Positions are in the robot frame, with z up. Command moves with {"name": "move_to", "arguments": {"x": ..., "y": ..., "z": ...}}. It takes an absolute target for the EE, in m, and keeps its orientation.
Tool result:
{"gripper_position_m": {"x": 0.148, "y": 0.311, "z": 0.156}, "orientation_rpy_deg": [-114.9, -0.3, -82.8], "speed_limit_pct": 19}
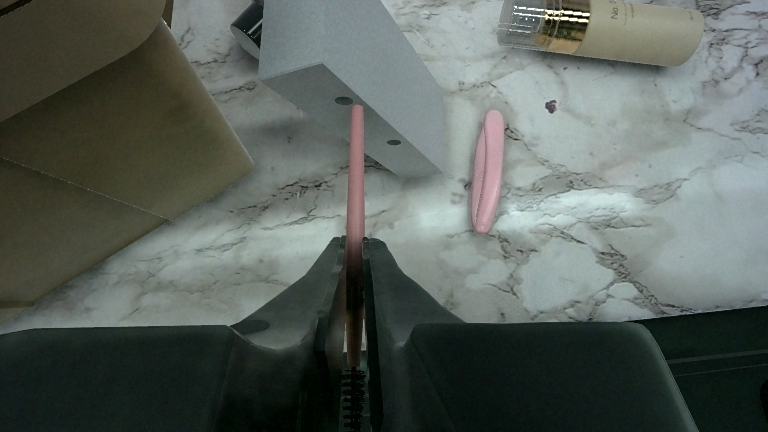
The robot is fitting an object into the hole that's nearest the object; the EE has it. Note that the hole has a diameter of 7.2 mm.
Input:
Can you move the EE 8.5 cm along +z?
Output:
{"name": "move_to", "arguments": {"x": 0.148, "y": 0.311, "z": 0.241}}
